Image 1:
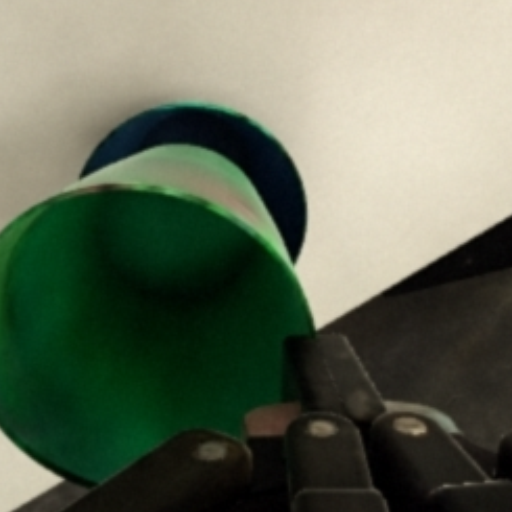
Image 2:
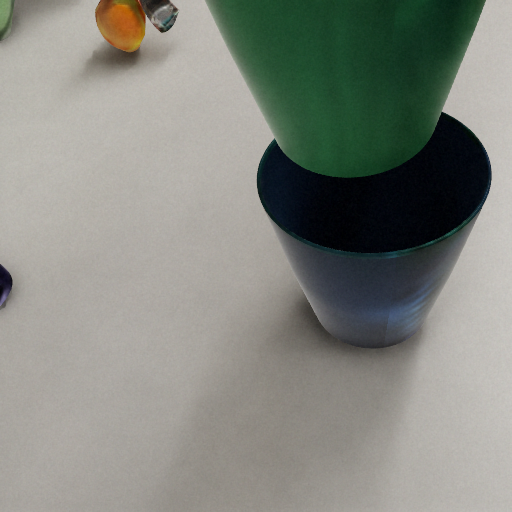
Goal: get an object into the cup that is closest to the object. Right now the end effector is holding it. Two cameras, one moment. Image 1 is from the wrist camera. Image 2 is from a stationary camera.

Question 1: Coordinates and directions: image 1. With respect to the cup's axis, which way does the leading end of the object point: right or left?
Right
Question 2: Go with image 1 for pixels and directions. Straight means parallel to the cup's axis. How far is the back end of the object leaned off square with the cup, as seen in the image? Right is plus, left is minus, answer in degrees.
-5°
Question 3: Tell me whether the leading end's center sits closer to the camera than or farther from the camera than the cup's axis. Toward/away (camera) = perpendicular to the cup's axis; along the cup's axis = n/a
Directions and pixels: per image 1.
Closer
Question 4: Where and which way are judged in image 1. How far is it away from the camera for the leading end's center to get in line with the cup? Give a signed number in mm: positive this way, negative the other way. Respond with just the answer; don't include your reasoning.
+5
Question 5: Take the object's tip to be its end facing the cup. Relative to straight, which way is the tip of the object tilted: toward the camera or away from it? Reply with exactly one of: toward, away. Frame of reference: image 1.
toward
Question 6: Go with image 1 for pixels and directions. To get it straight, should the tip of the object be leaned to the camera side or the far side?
Lean it 4° to the far side.
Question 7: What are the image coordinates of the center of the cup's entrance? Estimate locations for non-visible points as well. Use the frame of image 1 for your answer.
(188, 220)
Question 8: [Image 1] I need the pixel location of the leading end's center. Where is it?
(179, 225)
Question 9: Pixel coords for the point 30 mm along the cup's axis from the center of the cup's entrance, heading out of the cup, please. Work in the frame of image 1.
(187, 249)
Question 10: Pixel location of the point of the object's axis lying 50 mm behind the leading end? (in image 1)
(156, 296)
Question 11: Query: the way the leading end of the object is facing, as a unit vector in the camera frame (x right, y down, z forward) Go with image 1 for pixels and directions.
[0.16, -0.38, 0.91]
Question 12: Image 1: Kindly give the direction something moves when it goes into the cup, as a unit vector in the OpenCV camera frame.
[0.07, -0.32, 0.95]
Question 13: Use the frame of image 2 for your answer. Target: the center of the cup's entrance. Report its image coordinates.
(369, 167)
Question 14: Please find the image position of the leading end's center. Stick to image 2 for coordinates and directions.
(352, 115)
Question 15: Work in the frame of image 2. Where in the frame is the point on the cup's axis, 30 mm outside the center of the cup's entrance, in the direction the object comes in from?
(370, 92)
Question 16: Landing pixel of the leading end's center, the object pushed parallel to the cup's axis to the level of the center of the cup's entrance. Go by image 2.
(353, 164)
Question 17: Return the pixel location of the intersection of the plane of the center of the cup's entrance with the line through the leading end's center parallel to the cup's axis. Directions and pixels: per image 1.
(180, 206)
